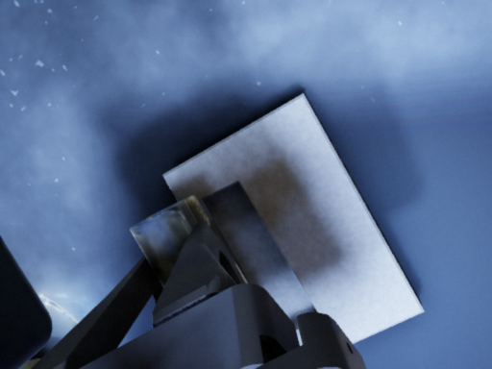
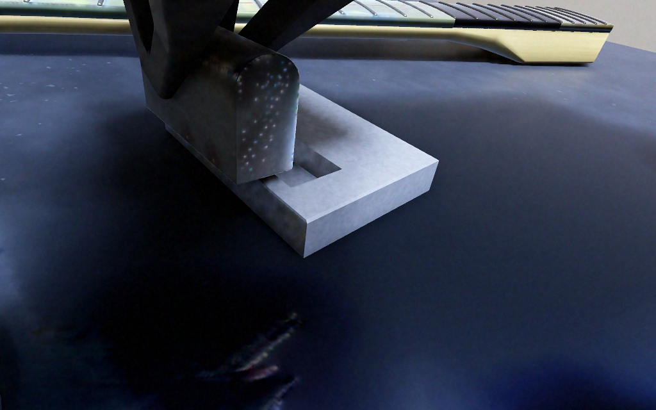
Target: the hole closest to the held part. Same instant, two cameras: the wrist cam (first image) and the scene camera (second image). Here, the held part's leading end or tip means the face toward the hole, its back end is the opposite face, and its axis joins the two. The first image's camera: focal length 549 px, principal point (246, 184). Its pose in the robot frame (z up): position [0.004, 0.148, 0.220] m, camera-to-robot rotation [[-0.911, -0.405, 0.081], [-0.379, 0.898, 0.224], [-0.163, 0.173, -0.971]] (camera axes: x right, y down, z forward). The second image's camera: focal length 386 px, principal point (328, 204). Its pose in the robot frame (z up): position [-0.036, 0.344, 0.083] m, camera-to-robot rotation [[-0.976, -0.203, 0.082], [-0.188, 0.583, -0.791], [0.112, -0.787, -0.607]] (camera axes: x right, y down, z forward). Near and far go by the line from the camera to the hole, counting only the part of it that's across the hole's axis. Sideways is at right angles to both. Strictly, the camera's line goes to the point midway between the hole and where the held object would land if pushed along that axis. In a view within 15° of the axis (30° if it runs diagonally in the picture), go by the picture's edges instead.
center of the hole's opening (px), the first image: (258, 260)
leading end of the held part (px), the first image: (215, 271)
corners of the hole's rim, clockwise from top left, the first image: (194, 202), (239, 176), (321, 319), (275, 340)
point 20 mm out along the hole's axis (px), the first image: (250, 277)
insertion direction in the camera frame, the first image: [0.16, -0.17, 0.97]
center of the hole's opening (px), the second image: (261, 136)
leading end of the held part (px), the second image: (213, 136)
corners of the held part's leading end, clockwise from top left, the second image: (146, 107), (196, 100), (292, 169), (236, 186)
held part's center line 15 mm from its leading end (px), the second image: (211, 93)
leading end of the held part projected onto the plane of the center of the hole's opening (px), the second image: (213, 142)
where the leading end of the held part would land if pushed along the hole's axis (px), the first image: (216, 269)

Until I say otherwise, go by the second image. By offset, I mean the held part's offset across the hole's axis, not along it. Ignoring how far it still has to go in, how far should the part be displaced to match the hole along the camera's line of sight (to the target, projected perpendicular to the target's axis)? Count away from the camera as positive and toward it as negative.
+4.7 mm

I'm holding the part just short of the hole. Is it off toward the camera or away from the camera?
It's off toward the camera.

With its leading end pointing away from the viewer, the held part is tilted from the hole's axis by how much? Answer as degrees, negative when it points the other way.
-3

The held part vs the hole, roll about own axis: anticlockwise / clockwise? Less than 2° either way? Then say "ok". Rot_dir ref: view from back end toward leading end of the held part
ok

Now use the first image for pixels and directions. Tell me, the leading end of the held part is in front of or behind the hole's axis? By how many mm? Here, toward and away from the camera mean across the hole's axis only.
12.0 mm behind

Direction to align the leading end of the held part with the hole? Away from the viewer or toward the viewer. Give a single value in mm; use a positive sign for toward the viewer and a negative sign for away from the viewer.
12.0
